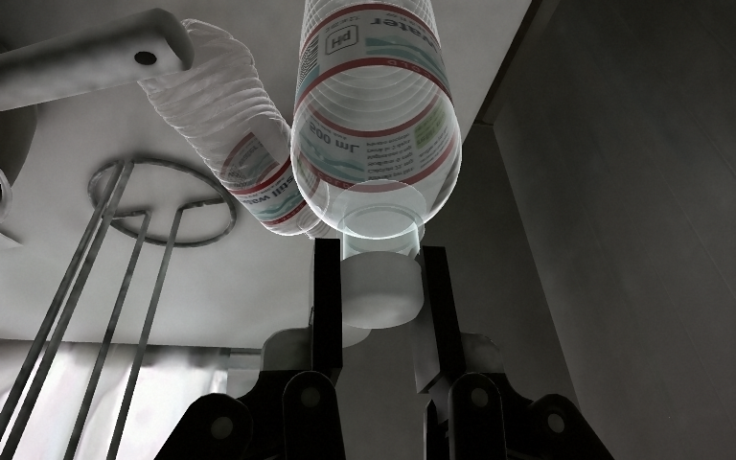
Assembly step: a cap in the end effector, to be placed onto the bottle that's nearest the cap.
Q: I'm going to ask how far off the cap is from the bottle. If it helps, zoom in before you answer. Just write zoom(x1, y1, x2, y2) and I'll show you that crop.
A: zoom(250, 150, 440, 340)
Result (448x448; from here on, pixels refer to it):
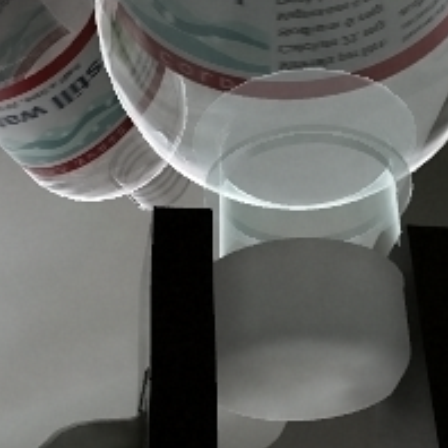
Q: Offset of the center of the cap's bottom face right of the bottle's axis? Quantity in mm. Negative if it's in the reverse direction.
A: -2.2
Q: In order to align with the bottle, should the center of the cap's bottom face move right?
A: Yes
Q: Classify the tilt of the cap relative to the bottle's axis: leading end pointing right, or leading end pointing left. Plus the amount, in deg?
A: Left, 1°
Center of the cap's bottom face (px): [297, 297]
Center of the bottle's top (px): [307, 198]
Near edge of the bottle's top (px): [304, 132]
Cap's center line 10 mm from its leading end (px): [302, 368]
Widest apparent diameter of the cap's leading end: 217 px
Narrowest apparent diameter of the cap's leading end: 110 px
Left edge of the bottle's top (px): [203, 205]
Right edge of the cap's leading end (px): [405, 290]
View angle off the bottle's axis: 54°
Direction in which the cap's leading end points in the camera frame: [-0.05, -0.80, 0.59]
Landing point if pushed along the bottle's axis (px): [292, 201]
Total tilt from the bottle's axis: 1°
